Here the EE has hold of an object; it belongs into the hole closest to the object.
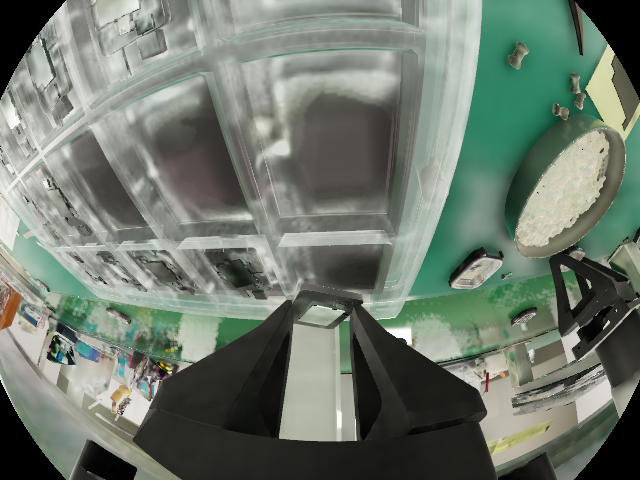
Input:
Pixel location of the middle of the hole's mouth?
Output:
(337, 287)
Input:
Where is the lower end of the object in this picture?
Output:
(320, 306)
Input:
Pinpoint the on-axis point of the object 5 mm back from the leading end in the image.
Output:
(319, 316)
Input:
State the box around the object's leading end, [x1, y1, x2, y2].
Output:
[282, 281, 365, 324]
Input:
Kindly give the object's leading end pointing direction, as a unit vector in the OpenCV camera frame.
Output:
[0.03, -0.74, 0.67]
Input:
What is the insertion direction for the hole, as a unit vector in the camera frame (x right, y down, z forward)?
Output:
[0.02, -0.75, 0.66]
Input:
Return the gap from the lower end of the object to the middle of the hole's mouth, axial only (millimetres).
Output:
9.5 mm
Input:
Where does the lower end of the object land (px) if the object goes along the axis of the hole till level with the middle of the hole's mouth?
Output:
(320, 289)
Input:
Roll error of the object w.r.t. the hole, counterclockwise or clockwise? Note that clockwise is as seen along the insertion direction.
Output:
Clockwise
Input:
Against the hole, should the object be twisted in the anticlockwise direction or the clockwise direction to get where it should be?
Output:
anticlockwise
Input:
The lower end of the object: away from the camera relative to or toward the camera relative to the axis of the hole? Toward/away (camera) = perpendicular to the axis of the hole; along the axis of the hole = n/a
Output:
Away
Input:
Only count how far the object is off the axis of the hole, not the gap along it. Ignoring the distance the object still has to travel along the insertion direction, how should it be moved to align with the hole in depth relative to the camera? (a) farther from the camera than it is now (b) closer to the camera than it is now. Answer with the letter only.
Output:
b
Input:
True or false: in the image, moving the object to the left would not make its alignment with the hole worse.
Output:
False
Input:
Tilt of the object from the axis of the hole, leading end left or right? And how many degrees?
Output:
0°
